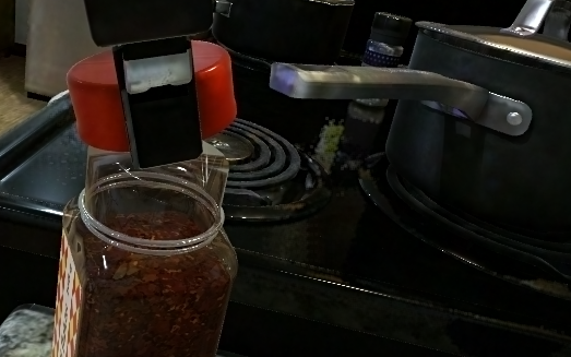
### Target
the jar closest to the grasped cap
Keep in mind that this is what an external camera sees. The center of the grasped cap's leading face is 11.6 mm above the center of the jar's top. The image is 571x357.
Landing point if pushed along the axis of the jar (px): (153, 149)
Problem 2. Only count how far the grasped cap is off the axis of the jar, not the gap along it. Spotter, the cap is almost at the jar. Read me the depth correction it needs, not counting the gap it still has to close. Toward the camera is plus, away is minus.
+3 mm
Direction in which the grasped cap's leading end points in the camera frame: [0.09, 0.89, 0.44]
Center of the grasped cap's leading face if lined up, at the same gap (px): (164, 124)
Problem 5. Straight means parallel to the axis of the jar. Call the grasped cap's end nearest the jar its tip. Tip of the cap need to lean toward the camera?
Yes
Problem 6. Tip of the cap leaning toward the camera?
No
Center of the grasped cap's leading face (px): (158, 119)
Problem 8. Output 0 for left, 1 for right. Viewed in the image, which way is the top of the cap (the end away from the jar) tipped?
0
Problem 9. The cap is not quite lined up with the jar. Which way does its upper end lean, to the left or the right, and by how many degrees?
To the left, 16°
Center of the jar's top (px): (160, 154)
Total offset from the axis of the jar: 4 mm
